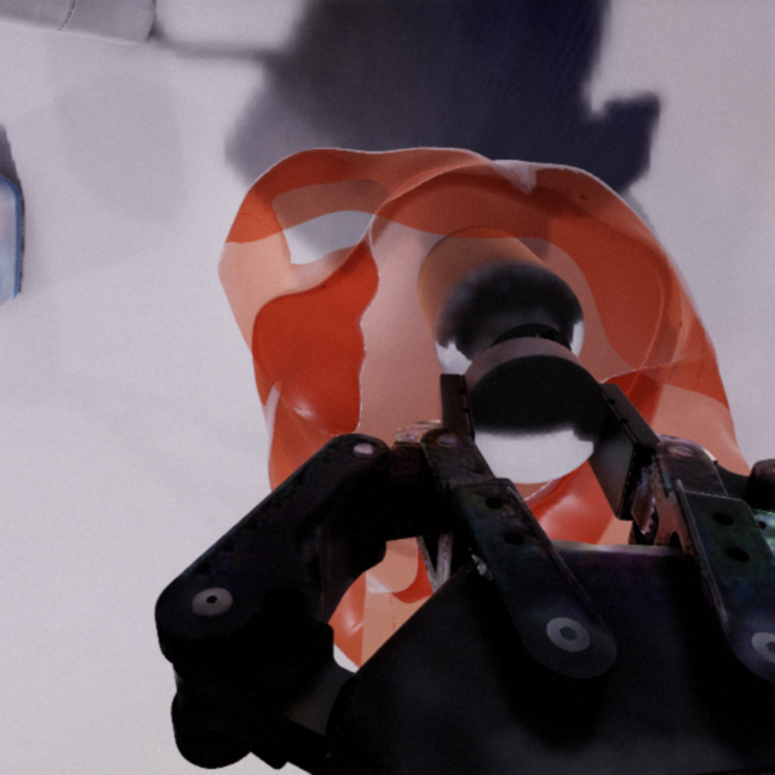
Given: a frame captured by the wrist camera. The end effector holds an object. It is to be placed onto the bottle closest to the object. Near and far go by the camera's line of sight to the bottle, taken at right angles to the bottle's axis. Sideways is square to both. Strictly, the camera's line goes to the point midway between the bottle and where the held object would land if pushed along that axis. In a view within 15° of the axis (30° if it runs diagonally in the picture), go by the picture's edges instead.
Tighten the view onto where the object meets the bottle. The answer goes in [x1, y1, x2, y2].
[360, 250, 650, 540]
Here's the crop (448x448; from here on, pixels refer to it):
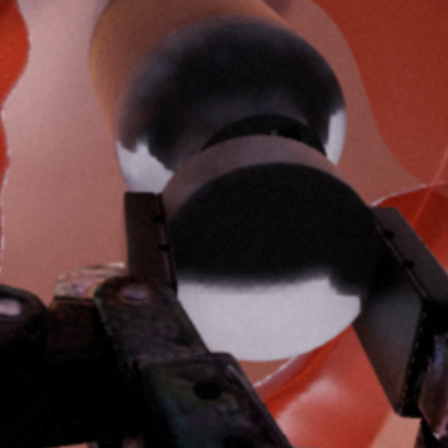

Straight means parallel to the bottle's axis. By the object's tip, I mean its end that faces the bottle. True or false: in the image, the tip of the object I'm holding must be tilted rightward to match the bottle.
False

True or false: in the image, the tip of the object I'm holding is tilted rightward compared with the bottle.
True

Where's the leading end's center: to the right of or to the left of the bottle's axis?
Left

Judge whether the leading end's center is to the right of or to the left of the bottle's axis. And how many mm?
6.5 mm left

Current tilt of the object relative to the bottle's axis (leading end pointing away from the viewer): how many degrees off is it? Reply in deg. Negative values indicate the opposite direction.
7

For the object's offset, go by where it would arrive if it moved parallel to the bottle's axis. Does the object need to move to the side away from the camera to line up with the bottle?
Yes

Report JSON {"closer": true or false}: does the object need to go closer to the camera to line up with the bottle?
{"closer": false}
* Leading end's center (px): (252, 233)
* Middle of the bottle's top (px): (258, 180)
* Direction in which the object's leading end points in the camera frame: [0.04, -0.39, 0.92]
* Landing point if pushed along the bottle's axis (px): (220, 175)
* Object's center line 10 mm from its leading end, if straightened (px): (268, 260)
